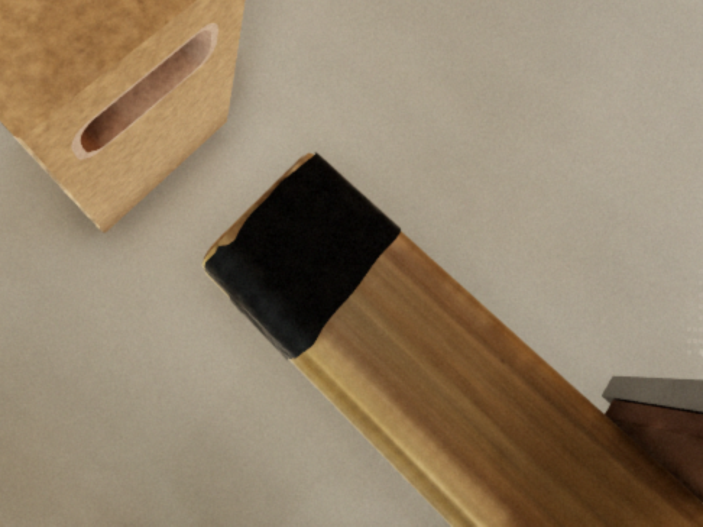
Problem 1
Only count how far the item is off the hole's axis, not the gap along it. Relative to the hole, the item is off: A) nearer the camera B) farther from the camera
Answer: B

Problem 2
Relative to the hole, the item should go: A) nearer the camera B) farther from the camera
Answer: A

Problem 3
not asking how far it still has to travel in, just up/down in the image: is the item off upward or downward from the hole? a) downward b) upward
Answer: a

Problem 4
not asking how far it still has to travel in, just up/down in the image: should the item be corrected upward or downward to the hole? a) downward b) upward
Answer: b

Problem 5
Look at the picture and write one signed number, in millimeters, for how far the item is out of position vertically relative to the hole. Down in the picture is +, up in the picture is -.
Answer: +1.1 mm
